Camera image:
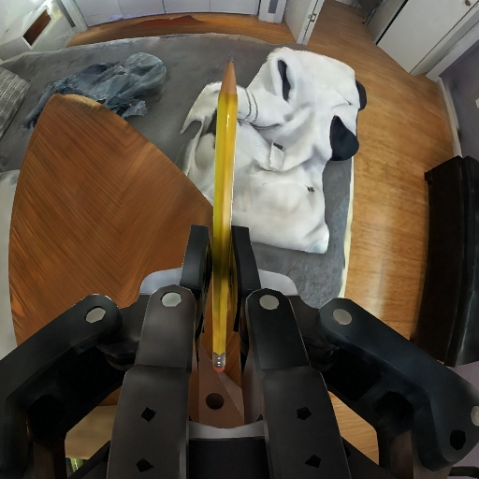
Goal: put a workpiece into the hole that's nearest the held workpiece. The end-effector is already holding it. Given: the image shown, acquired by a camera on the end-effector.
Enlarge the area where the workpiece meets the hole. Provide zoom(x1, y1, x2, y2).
zoom(180, 310, 290, 420)
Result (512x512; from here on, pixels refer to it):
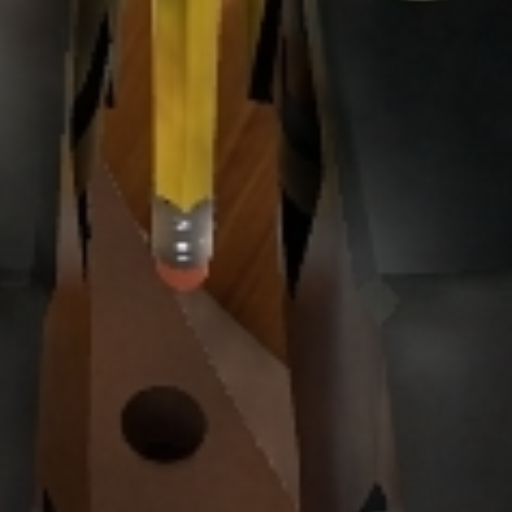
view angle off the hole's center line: 27°
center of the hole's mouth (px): (163, 423)
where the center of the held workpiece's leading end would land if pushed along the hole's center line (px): (179, 390)
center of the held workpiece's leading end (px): (182, 270)
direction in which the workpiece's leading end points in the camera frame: [-0.07, 0.90, 0.43]

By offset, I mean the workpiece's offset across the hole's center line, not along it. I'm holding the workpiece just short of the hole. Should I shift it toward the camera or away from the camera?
I should shift it toward the camera.

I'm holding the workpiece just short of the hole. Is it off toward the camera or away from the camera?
It's off away from the camera.
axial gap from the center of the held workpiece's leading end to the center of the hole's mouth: 3.36 cm
